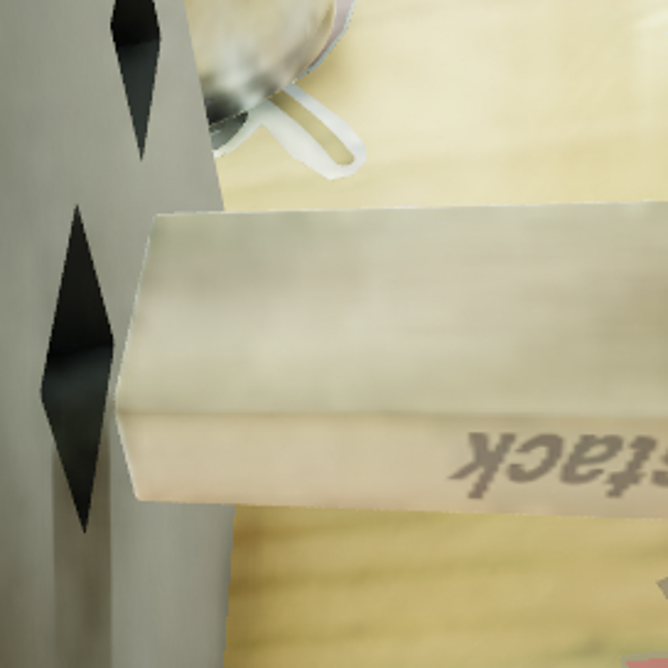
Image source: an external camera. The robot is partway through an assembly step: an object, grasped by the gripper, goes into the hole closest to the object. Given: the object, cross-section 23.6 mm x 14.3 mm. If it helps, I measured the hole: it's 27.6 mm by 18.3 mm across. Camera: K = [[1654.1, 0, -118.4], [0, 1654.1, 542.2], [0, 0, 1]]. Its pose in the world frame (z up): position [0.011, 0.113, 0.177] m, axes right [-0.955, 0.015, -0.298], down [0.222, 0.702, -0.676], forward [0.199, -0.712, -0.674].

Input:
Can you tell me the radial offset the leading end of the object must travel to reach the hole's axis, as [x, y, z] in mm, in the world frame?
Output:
[0.0, 0.1, -0.3]
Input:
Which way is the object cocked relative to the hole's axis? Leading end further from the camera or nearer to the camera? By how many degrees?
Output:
further, 1°
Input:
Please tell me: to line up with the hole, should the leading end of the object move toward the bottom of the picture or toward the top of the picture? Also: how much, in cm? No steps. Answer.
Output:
0.0 cm
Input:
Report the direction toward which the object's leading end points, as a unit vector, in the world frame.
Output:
[0.95, -0.30, 0.07]
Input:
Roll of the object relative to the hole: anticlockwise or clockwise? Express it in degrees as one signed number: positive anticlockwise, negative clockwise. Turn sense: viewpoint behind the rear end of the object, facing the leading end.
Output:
+8
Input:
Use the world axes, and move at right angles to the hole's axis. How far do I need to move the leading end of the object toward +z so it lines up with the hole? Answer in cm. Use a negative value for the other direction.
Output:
0.0
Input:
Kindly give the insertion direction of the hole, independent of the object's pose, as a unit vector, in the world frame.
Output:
[0.98, -0.22, 0.00]
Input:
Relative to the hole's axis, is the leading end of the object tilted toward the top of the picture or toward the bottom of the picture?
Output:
up
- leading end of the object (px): [143, 356]
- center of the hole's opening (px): [80, 365]
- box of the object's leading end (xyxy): [110, 210, 172, 503]
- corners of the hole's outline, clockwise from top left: [76, 200], [114, 342], [85, 537], [39, 393]
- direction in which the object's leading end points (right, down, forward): [-0.93, -0.05, 0.36]
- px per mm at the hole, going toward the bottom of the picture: 10.6
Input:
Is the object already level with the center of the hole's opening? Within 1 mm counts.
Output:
no
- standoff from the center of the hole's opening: 0.6 cm
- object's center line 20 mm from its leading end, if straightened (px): [365, 333]
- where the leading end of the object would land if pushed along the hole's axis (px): [80, 363]
